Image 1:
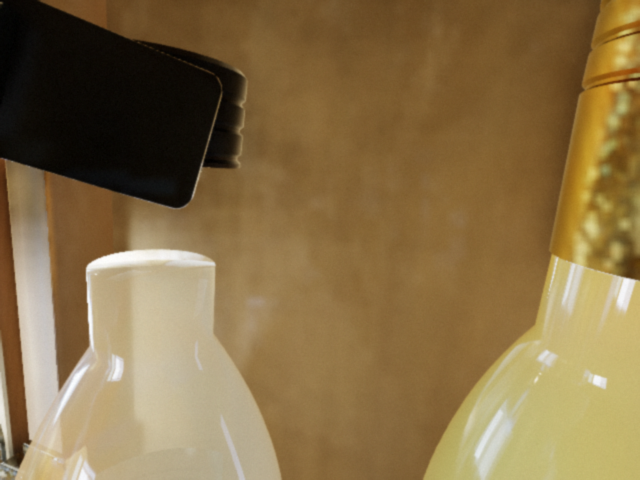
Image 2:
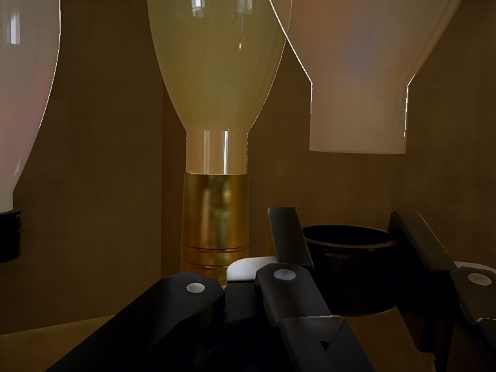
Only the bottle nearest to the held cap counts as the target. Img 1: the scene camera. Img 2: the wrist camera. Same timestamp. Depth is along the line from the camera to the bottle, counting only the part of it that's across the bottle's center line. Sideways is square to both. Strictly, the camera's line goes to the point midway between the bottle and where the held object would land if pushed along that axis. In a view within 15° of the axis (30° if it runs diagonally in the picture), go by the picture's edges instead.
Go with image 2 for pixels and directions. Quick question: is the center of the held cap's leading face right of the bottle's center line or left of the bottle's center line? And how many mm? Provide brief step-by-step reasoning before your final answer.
Leading end at [345, 234], bottle at [356, 151]
Gap along the axis ≈ 22.5 mm
Pushed straight on, it lands at [348, 151]
Its miss has a component of 7.9 px left
Scale that way ≈ 3.83 px/mm
Offset = 7.9 / 3.83 = 2.1 mm
=> left, 2.1 mm

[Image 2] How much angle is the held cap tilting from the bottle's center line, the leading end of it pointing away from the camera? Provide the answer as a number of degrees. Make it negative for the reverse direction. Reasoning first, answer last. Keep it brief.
Leading end at [345, 234]
10 mm back along its center line: [343, 270]
If it were straight, that would be at [343, 270]
The difference has a component of 0.3 px farther from the camera
At about 0.84 px/mm, that's 0.3 / 0.84 = 0.4 mm
Its tail end leans asin(0.4 / 10) = 2° that way, so its leading end points closer to the camera
=> -2

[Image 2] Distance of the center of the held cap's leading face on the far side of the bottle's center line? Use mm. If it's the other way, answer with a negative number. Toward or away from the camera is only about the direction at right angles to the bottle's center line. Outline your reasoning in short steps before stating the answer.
Image 2: leading end at [345, 234], bottle at [356, 151]
Image 1: leading end at [163, 159], bottle at [154, 264]
Let g be the gap along the axis, d the offset away from image 2's camera, and s the offset to the right in image 2
s ≈ -2.1 mm
In image 2 it looks 22.4 mm out along the axis: 1.0 g - 0.03 d = 22.4
In image 1 it looks 1.7 mm across the axis (right is positive): 1.0 d - 0.09 s = 1.7
Solving: g = 22.4 mm, d = 1.5 mm
=> 1.5

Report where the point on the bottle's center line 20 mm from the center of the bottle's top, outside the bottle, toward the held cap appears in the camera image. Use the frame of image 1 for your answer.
[154, 170]

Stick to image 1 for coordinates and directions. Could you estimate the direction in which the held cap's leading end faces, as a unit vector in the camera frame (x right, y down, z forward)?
[-0.13, 0.97, 0.21]

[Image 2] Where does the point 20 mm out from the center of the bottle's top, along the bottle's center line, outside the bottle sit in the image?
[353, 226]

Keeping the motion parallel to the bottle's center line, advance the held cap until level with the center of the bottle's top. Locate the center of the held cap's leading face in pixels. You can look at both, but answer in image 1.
[163, 267]

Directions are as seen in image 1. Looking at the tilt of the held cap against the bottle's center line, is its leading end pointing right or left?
left

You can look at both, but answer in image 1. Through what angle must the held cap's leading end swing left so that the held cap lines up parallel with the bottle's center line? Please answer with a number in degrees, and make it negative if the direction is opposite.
-2
